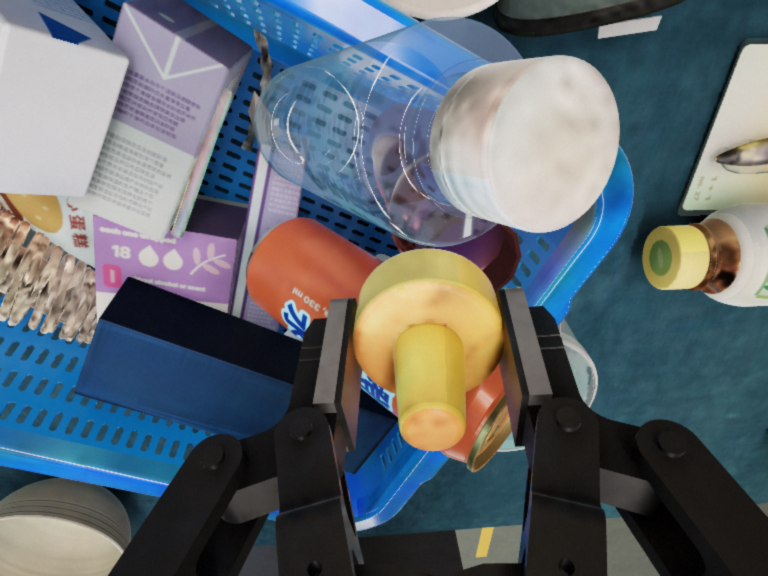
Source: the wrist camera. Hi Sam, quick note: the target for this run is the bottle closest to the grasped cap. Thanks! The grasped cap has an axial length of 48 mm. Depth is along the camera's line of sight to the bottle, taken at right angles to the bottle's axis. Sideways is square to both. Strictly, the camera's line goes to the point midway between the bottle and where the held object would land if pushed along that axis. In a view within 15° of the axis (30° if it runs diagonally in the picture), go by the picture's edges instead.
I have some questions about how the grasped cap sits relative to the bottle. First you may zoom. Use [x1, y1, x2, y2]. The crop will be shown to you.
[200, 100, 590, 490]
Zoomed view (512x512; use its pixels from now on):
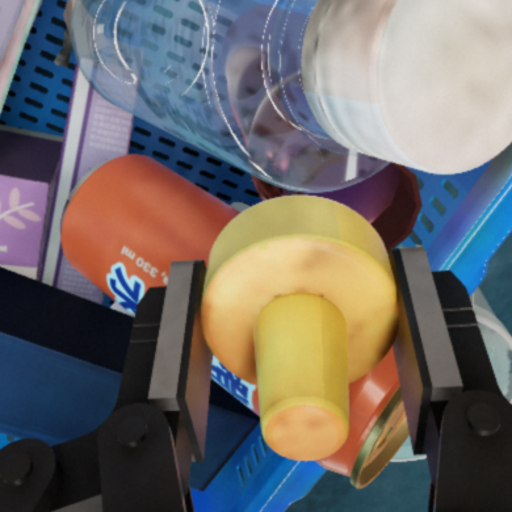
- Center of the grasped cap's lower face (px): [297, 271]
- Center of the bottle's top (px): [356, 211]
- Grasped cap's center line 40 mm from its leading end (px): [303, 400]
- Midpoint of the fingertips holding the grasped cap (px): [298, 300]
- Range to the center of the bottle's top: 17.5 cm
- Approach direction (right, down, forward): [-0.08, -0.54, 0.84]
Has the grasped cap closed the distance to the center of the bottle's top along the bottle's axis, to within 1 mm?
No
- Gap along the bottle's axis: 27.3 mm
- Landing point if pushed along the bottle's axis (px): [281, 212]
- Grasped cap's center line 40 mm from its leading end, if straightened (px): [331, 401]
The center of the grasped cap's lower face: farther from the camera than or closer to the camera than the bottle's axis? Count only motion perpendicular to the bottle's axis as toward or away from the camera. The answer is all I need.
Closer
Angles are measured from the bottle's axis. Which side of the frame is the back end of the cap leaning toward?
Left
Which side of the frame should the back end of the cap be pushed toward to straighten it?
Right
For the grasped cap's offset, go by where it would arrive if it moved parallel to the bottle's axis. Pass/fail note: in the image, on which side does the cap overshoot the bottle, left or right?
Left
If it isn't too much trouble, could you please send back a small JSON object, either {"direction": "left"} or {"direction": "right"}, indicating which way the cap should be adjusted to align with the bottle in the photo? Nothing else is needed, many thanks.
{"direction": "right"}
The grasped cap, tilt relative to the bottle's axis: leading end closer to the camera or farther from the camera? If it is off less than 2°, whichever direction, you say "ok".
Farther
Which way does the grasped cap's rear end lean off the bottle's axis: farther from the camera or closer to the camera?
Closer
